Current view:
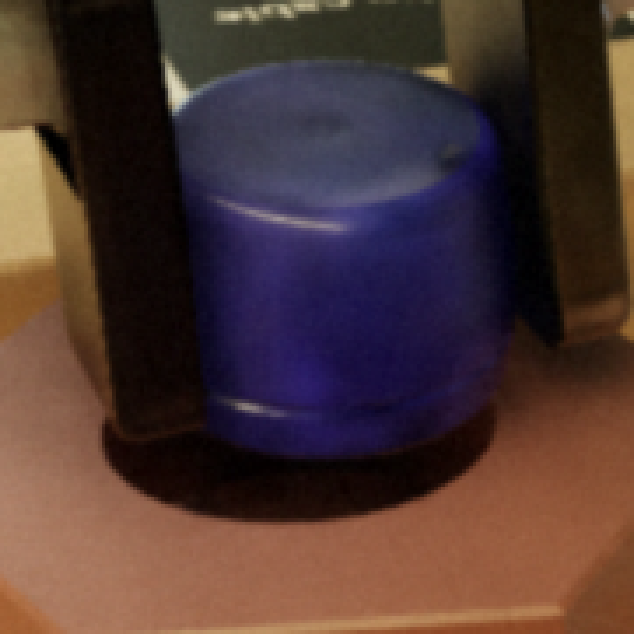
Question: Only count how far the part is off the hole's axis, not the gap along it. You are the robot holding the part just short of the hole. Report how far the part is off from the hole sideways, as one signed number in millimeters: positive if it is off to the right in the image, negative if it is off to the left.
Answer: +3 mm
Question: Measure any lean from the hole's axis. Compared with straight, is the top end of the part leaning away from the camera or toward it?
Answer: Toward
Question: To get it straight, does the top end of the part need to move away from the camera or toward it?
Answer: Away
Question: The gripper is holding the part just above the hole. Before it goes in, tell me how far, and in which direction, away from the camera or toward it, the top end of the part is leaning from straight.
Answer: 5 degrees, toward the camera
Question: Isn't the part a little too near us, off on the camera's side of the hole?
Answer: No
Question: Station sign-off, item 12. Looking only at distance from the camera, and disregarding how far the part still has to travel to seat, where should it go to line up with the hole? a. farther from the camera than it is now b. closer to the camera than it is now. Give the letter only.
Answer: b
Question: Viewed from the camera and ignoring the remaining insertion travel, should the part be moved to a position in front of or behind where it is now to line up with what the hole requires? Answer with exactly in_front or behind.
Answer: in_front
